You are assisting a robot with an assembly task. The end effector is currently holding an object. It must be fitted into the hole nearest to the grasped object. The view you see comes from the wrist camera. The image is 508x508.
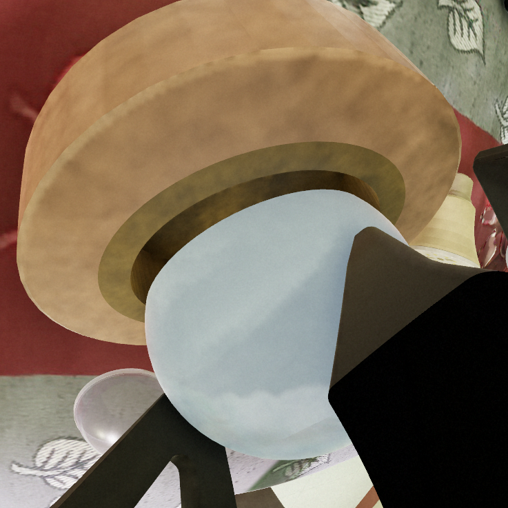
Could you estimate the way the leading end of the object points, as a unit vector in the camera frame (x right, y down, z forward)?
[-0.41, -0.80, 0.45]

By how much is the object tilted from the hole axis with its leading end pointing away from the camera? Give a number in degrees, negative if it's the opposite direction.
1.3

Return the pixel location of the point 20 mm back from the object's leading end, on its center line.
[303, 350]

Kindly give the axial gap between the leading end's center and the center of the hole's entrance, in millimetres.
4

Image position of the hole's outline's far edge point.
[276, 300]

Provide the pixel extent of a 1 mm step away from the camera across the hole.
1.8

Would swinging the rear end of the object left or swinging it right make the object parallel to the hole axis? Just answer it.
Left

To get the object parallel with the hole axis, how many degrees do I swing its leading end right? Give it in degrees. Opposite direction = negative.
5.4

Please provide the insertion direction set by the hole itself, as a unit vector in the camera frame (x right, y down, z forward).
[-0.32, -0.84, 0.43]

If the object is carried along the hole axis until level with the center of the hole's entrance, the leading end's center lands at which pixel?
[259, 260]

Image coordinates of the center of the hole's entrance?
[261, 260]

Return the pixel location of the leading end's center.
[265, 275]

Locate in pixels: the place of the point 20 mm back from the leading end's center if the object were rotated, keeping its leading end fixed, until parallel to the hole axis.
[295, 354]

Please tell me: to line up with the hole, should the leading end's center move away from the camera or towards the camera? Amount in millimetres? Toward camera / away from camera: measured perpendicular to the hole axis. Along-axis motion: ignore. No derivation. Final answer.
0 mm

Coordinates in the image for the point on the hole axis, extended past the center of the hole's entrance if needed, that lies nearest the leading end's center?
[267, 275]

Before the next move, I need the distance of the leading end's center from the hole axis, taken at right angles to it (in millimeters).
1
